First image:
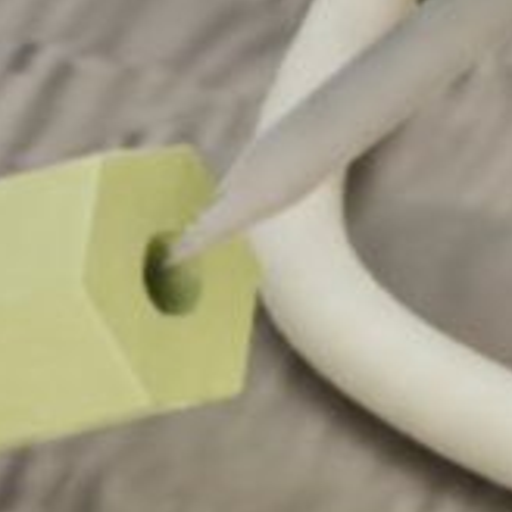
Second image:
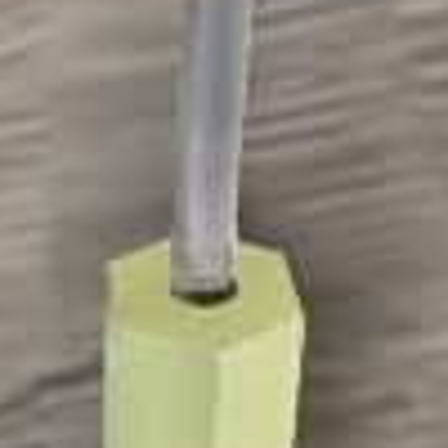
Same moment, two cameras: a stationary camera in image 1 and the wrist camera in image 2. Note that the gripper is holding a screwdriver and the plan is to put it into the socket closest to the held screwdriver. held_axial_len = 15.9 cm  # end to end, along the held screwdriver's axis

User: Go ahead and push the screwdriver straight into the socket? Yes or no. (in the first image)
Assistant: No. Tilt the screwdriver's tail end 18° toward the bottom of the picture and 6° further from the camera, pivoting on its leading end. Shift the screwdriver 1.6 mm toward the bottom of the picture. Then push it straight in.
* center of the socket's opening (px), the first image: (172, 273)
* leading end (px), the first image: (178, 249)
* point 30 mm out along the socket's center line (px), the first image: (491, 193)
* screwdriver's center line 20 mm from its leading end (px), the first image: (340, 118)
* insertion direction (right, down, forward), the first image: [-0.78, 0.17, 0.61]
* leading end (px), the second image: (201, 287)
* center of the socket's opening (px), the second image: (203, 288)
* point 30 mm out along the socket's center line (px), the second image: (216, 29)
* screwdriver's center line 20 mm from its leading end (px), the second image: (209, 165)
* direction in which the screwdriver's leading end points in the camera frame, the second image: [-0.06, 0.63, 0.77]
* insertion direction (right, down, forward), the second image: [-0.05, 0.85, 0.52]
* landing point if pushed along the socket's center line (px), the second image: (200, 297)
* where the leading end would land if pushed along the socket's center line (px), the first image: (166, 252)

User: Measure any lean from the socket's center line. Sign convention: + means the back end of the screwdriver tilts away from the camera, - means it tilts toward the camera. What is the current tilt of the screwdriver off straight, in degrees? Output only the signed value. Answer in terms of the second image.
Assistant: -19

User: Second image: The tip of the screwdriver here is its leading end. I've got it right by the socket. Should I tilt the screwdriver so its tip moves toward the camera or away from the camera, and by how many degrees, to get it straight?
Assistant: Tip toward the camera, 19°
